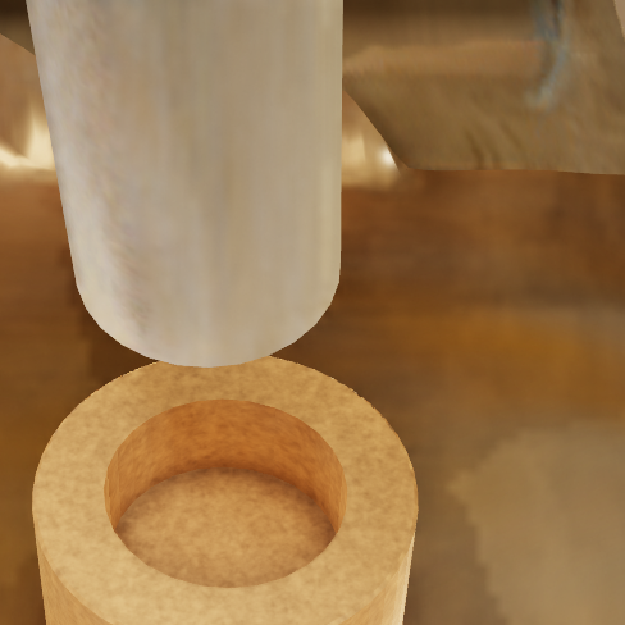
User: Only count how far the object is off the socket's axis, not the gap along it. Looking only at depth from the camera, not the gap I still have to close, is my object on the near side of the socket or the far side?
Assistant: It's on the far side.
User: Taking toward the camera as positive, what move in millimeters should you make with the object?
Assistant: 3.8 mm
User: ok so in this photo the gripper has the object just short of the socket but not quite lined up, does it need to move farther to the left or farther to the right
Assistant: farther to the right
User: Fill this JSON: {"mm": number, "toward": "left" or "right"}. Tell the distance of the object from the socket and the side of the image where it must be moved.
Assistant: {"mm": 3.0, "toward": "right"}
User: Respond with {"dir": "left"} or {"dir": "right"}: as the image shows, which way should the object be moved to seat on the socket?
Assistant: {"dir": "right"}
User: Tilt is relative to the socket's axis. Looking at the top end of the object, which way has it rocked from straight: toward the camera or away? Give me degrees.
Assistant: Toward the camera, 5.7°
